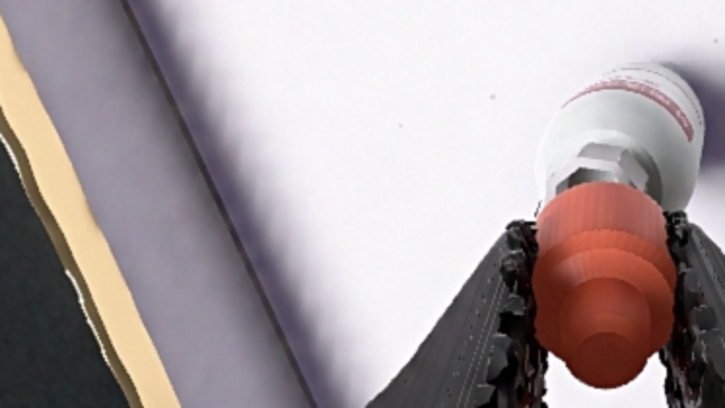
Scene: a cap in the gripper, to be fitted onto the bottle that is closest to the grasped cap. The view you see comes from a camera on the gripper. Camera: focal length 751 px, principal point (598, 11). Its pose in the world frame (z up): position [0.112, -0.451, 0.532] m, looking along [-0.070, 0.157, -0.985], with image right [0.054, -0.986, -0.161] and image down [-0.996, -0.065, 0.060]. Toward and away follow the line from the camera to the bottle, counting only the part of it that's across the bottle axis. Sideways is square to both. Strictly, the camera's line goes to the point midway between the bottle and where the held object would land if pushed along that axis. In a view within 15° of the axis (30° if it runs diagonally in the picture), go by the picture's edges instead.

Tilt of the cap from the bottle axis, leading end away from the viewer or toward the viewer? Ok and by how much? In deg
4° toward
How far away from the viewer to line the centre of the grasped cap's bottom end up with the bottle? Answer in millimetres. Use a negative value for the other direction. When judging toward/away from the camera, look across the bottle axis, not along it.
-1.0
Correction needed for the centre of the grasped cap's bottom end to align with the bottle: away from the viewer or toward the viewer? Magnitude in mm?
1.0 mm toward
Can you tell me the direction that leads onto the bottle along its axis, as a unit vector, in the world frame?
[0.00, 0.00, -1.00]
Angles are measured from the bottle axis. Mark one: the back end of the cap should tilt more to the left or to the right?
left
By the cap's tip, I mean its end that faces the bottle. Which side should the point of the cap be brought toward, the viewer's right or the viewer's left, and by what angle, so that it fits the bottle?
The viewer's right, 13°
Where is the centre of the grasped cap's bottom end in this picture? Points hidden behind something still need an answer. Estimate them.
(602, 249)
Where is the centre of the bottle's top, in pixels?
(592, 207)
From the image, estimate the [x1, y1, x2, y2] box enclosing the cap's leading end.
[526, 179, 676, 315]
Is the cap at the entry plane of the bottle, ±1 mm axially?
No
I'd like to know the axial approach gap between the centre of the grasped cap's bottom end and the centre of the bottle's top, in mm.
8.8
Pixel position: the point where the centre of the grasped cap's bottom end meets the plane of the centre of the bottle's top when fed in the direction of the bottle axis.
(611, 225)
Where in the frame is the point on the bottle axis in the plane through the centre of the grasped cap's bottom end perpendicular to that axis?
(580, 229)
